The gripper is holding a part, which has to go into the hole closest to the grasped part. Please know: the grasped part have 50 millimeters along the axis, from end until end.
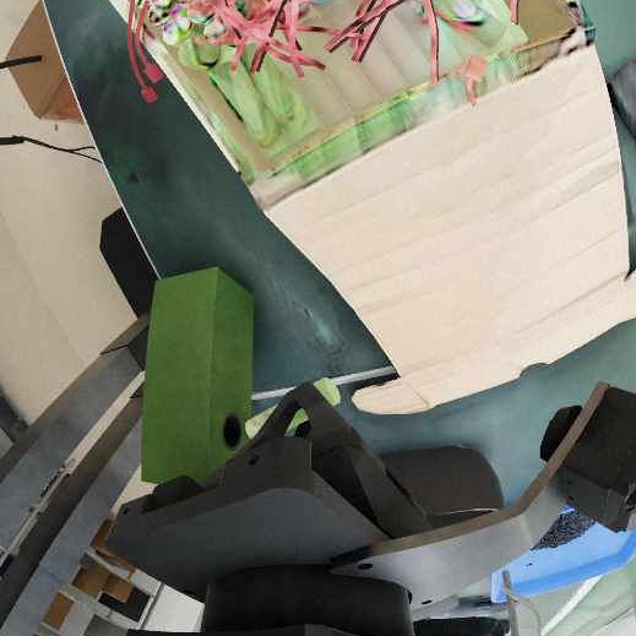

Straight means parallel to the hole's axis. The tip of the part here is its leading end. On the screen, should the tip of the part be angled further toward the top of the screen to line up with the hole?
Yes
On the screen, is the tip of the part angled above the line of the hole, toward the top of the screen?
No
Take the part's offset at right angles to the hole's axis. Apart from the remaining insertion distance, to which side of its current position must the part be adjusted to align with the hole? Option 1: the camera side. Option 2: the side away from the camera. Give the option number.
1
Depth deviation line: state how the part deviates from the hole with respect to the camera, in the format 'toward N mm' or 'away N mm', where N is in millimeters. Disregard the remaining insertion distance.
away 4.5 mm
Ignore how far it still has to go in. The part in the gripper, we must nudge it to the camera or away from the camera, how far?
To the camera, 4.5 mm.
